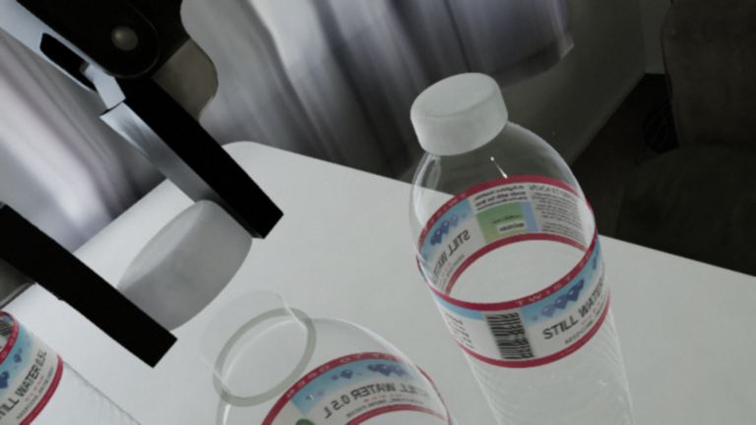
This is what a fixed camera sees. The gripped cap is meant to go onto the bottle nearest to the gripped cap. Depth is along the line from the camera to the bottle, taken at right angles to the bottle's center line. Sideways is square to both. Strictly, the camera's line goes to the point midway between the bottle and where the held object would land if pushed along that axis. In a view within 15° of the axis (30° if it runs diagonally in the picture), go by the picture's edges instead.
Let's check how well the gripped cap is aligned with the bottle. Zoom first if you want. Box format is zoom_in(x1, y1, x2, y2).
zoom_in(140, 170, 380, 410)
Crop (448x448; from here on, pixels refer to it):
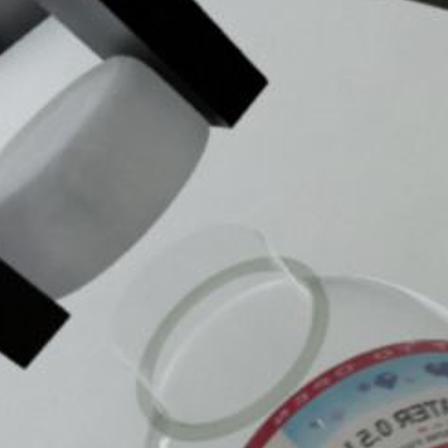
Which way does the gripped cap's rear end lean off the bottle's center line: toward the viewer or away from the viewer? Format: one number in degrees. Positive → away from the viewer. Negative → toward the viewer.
15
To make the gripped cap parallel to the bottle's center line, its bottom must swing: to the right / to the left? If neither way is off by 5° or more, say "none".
Left
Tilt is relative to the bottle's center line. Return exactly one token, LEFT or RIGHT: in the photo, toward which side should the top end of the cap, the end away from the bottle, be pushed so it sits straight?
RIGHT
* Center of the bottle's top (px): (190, 293)
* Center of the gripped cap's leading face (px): (121, 203)
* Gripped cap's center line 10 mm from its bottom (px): (55, 147)
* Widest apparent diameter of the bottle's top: 187 px
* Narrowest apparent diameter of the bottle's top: 108 px
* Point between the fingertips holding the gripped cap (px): (129, 207)
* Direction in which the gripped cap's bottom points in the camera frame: [0.61, 0.68, 0.41]
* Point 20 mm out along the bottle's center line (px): (99, 186)
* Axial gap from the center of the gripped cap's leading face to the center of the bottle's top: 17 mm
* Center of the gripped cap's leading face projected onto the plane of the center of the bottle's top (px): (194, 290)
